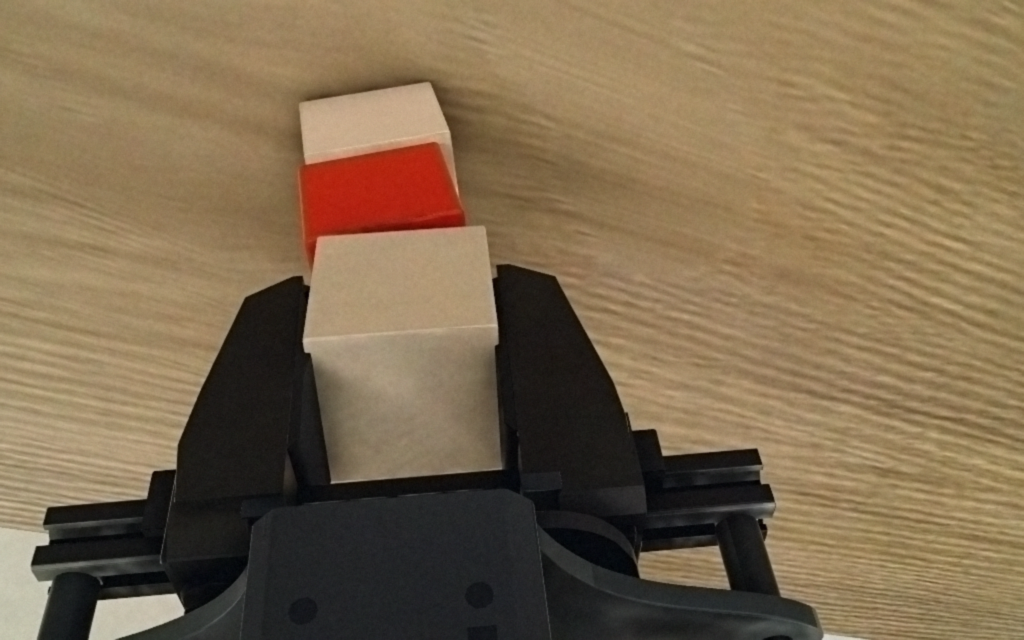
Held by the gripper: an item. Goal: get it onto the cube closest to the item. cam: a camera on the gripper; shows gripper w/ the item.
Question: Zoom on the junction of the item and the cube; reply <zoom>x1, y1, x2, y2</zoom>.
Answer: <zoom>190, 130, 550, 490</zoom>
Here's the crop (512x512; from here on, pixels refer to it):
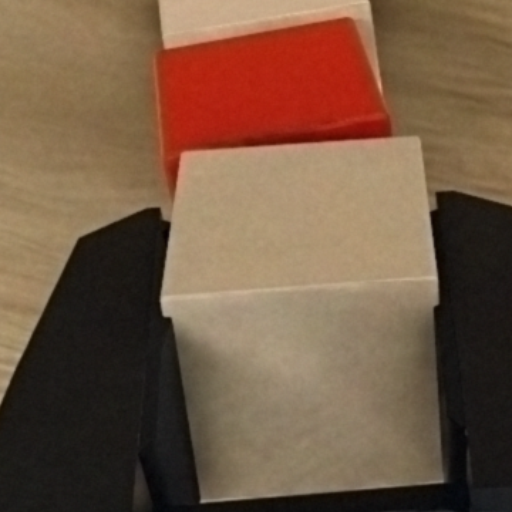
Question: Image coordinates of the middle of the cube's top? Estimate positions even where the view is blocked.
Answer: (293, 227)
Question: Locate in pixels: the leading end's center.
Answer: (311, 241)
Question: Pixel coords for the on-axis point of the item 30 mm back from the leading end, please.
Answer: (311, 395)
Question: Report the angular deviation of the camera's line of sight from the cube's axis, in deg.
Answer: 33.8°
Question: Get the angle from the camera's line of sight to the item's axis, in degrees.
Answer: 34.5°
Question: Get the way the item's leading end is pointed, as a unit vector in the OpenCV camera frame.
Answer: [-0.09, -0.58, 0.81]
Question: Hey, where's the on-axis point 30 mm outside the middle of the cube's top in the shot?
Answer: (322, 370)
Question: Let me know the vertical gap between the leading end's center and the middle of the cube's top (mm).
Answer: 6.2 mm
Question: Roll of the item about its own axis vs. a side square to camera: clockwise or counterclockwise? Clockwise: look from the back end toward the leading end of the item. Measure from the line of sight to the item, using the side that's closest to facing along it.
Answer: Counterclockwise
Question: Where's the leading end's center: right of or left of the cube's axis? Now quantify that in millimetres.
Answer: Right, 1.9 mm
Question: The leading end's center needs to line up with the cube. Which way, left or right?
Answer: Left
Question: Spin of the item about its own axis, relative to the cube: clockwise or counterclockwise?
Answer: Clockwise
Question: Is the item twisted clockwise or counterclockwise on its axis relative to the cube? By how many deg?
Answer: Clockwise, 3.8°
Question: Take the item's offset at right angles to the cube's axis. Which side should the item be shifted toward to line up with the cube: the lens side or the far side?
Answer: the far side
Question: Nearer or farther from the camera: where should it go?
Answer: farther
